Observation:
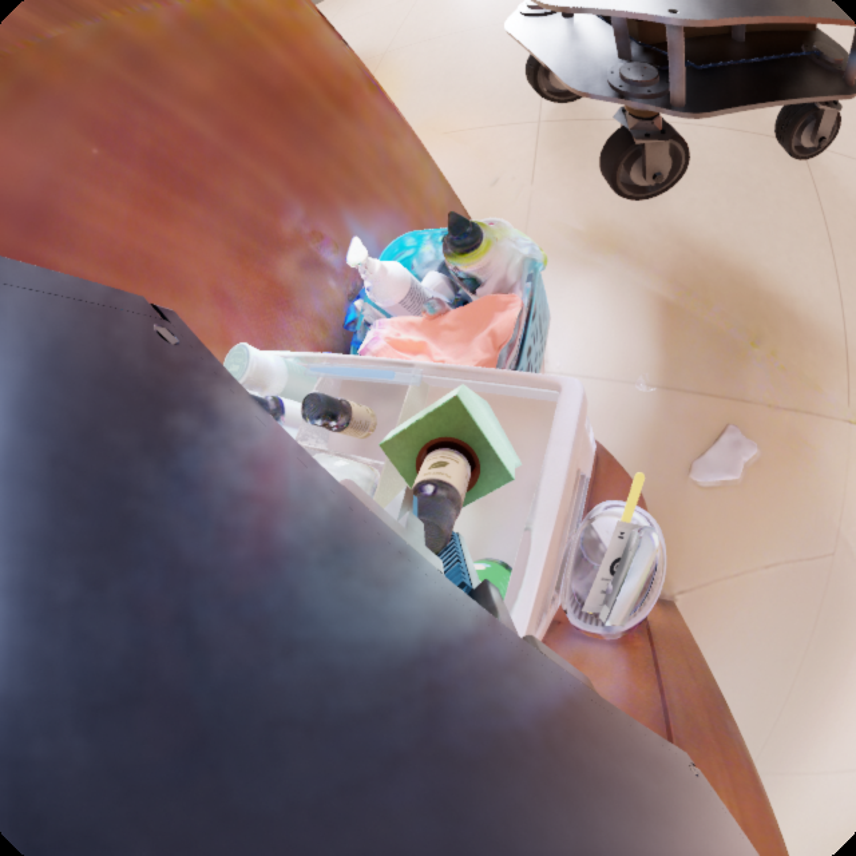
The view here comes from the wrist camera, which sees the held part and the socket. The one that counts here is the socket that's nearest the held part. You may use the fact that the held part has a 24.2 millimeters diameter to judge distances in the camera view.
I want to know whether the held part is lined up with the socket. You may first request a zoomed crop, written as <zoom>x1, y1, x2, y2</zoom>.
<zoom>370, 380, 510, 520</zoom>
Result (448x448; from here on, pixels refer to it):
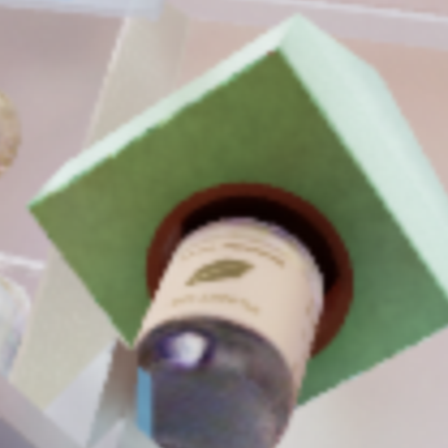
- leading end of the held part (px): x=246, y=285
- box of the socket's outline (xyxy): [159, 195, 338, 361]
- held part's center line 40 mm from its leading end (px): x=196, y=425
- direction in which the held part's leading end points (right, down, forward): [0.20, -0.36, 0.91]
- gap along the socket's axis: 3 mm
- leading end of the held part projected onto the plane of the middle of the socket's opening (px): x=249, y=277
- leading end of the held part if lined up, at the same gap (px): x=245, y=288
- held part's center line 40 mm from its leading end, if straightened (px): x=196, y=408
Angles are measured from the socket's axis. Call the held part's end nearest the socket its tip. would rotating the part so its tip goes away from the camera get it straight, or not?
yes
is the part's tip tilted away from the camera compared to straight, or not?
no
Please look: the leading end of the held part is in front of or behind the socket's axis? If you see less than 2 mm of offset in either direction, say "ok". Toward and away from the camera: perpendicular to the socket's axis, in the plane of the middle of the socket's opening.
ok
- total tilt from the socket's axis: 4°
